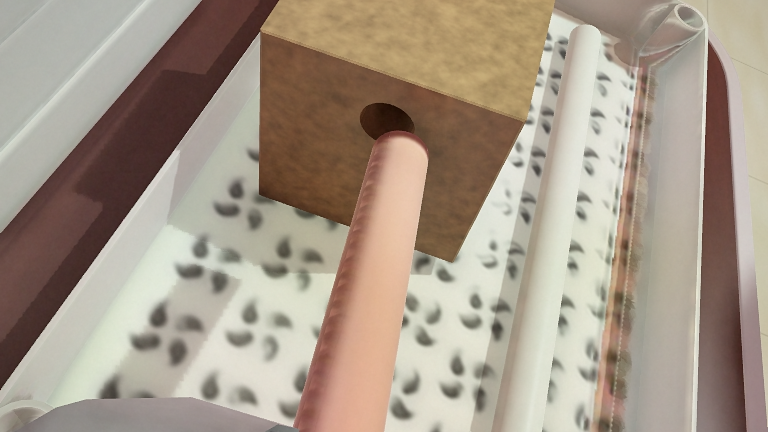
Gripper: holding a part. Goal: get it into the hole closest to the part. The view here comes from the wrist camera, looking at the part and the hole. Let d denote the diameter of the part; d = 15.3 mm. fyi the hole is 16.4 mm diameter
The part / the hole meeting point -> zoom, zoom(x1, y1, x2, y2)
zoom(230, 50, 540, 360)
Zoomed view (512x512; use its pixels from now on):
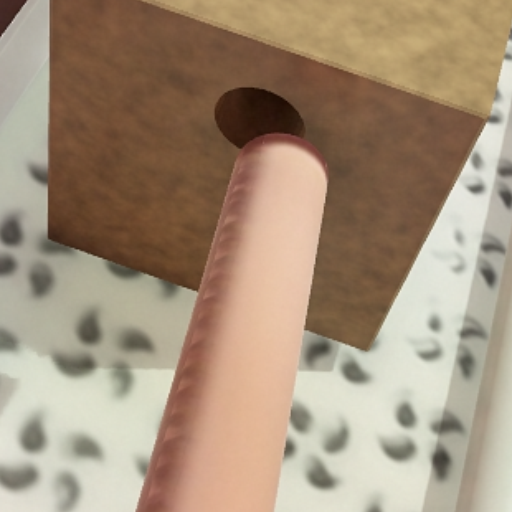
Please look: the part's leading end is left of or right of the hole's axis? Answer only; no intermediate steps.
right
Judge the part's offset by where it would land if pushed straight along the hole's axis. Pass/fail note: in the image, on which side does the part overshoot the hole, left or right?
Right
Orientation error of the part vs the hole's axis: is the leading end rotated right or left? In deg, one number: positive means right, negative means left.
-4
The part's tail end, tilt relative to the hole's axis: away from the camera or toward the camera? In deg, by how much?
toward, 15 degrees
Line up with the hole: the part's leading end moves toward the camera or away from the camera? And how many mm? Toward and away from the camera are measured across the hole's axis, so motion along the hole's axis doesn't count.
away, 4.5 mm
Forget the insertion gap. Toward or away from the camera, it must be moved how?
Away from the camera
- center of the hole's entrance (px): (259, 123)
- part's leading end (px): (281, 173)
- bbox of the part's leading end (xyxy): [234, 133, 328, 211]
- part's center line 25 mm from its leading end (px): (259, 270)
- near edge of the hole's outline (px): (271, 91)
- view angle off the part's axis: 35 degrees
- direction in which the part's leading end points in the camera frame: [0.15, -0.64, 0.76]
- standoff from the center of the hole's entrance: 12.5 mm
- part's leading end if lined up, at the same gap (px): (237, 175)
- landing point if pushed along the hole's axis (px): (301, 120)
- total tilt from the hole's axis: 15 degrees
